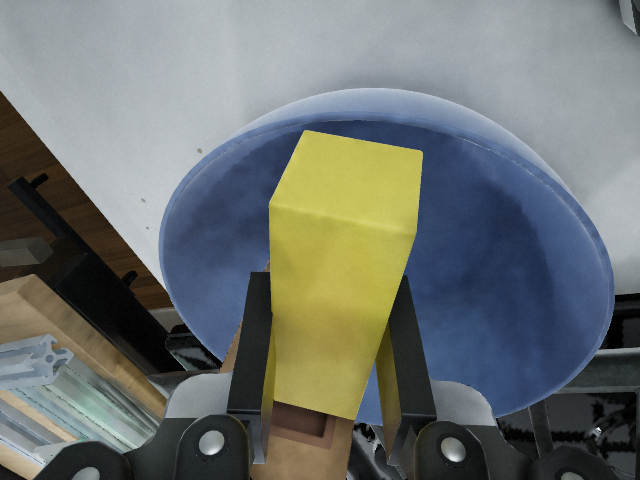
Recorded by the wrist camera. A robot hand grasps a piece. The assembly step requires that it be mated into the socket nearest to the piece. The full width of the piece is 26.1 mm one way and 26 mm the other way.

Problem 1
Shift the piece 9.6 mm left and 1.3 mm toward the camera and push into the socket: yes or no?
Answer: No. Swing the piece's tail end 4 degrees away from the camera, pivoting on its leading end. Then make that move, and guide it straight in.

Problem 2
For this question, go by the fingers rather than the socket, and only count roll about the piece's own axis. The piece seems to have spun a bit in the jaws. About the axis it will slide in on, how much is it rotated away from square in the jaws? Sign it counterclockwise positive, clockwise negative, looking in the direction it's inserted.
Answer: -12°

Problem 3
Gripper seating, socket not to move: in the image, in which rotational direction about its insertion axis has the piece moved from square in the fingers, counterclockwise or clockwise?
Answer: Clockwise

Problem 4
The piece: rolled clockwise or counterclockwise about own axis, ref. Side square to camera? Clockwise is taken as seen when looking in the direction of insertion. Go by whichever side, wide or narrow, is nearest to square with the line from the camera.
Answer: Clockwise
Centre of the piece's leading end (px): (322, 372)
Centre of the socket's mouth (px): (291, 387)
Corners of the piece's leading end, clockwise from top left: (294, 330), (366, 347), (355, 421), (272, 400)
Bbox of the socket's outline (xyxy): [238, 345, 338, 438]
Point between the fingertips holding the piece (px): (327, 302)
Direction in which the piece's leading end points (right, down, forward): [-0.07, 0.70, 0.71]
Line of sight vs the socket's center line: 29 degrees
